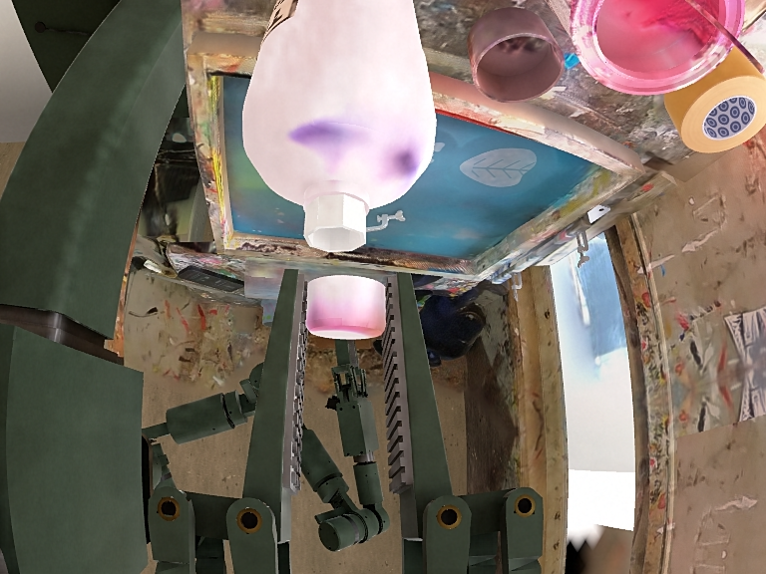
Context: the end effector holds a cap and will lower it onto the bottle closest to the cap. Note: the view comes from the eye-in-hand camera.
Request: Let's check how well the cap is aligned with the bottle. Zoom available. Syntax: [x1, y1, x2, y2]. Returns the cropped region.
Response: [230, 160, 420, 350]
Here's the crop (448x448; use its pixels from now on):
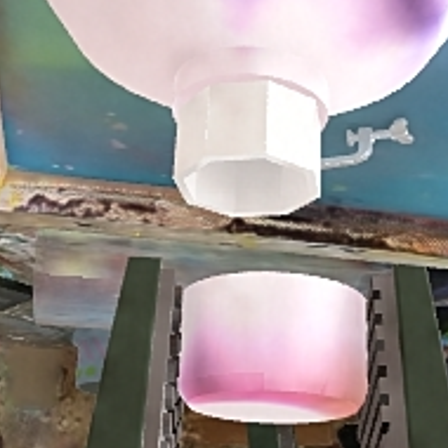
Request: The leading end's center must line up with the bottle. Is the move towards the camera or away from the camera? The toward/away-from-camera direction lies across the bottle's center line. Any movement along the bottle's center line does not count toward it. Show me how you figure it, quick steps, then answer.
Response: Leading end at (274, 303), bottle at (247, 187)
Gap along the axis ≈ 16.7 mm
Pushed straight on, it lands at (276, 200)
Its miss has a component of 12.4 px away from the camera
Scale that way ≈ 2.8 px/mm
Offset = 12.4 / 2.8 = 4.4 mm
Final answer: Towards
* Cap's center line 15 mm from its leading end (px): (272, 402)
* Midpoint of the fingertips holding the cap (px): (273, 327)
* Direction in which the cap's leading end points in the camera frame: [-0.01, -0.95, 0.32]
